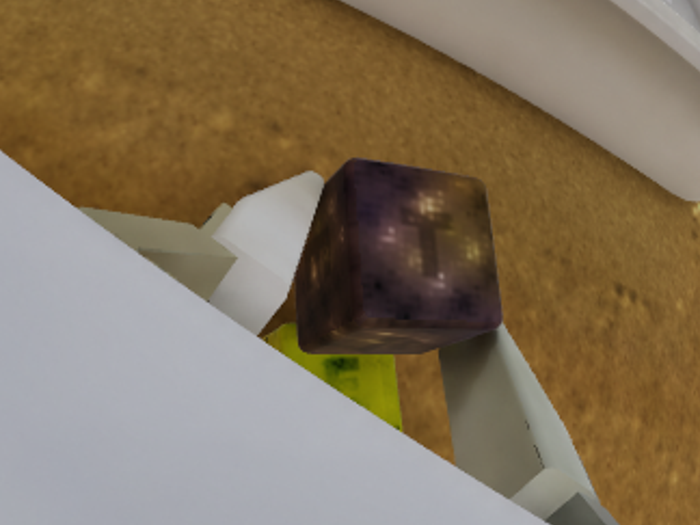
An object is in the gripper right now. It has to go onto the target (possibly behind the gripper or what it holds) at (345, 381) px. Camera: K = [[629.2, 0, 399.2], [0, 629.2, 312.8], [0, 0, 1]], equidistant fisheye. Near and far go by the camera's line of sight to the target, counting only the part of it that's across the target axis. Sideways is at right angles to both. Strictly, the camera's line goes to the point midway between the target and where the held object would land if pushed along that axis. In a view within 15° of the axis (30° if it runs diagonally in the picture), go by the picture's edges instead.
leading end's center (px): (357, 286)
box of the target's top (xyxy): [283, 321, 404, 446]
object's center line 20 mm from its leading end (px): (394, 264)
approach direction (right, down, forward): [-0.48, 0.22, 0.85]
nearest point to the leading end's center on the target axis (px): (386, 368)
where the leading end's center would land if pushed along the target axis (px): (320, 309)
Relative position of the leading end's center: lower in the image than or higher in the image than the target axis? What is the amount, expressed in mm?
22.3 mm higher
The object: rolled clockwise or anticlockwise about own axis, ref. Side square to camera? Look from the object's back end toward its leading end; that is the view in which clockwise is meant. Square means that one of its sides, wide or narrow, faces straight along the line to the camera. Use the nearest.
clockwise
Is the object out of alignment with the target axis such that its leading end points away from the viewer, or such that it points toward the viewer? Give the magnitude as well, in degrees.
0°
